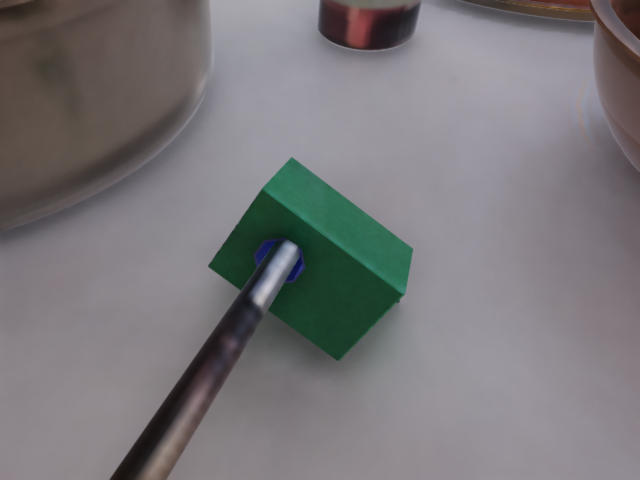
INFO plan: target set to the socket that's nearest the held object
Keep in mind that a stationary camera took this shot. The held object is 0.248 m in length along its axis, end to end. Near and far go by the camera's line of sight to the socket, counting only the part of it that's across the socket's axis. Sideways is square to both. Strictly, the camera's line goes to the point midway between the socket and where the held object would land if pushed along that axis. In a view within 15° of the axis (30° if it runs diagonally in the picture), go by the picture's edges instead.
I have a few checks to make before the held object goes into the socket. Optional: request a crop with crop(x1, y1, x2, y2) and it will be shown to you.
crop(240, 160, 370, 290)
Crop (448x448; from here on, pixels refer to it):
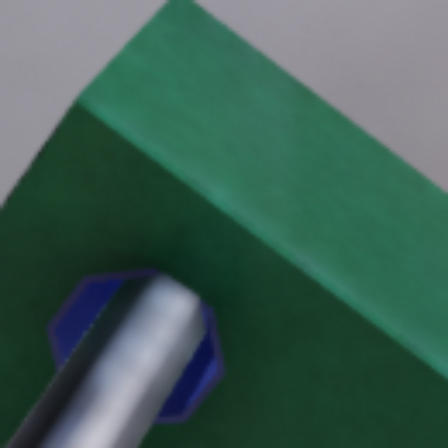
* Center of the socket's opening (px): (135, 349)
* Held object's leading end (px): (156, 317)
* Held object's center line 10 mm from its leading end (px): (115, 380)
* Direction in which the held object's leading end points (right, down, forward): [0.24, -0.43, 0.87]
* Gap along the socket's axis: 1.2 mm
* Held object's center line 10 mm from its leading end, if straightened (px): (117, 378)
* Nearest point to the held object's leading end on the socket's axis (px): (131, 356)

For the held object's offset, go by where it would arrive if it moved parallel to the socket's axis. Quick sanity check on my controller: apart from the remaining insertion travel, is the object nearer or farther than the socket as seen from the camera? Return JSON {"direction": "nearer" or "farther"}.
{"direction": "nearer"}

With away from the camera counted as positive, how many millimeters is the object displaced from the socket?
-4.2 mm
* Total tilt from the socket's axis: 1°
